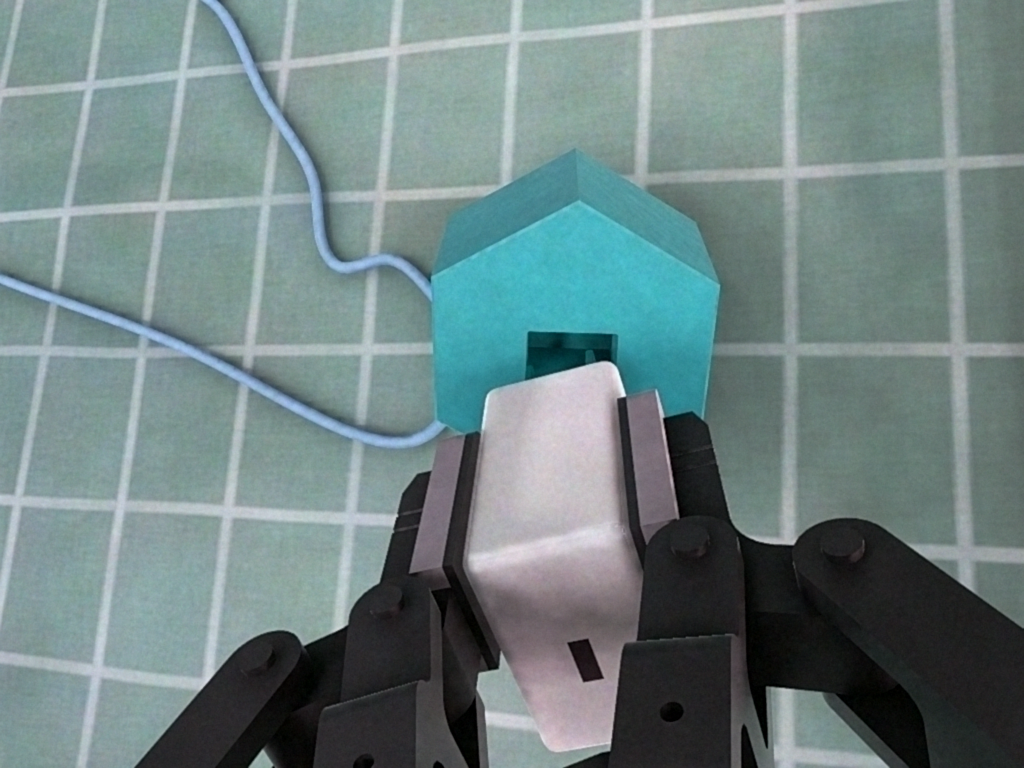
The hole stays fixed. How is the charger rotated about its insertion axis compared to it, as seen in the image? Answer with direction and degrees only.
counterclockwise 19 degrees

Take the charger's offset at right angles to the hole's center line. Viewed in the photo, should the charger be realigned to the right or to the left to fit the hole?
Right

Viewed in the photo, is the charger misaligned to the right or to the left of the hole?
Left

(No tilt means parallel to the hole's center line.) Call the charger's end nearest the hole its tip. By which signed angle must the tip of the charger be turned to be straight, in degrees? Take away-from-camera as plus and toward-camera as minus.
+3°
